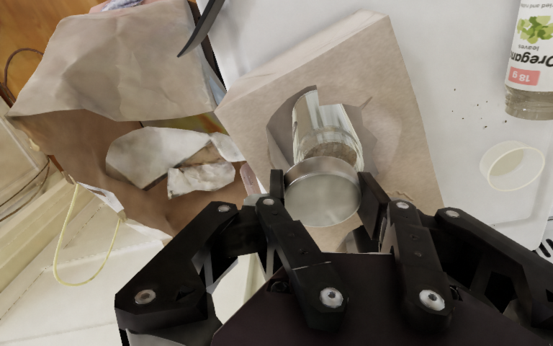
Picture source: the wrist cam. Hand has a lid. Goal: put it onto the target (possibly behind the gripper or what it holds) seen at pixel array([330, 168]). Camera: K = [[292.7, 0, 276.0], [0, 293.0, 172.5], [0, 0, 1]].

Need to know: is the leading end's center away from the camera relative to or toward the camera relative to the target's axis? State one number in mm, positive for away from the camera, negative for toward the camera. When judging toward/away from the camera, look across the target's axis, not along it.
4.4
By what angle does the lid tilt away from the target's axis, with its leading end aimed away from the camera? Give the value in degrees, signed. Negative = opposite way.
-9
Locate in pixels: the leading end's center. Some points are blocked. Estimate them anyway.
(319, 186)
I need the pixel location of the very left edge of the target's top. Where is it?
(298, 175)
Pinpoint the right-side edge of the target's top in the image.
(364, 162)
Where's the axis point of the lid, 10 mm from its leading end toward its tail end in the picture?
(321, 198)
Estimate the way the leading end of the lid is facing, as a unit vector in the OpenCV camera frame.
[-0.01, -0.66, 0.76]
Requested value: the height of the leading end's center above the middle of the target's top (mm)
9.0
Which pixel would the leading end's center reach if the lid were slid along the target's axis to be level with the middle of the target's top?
(317, 177)
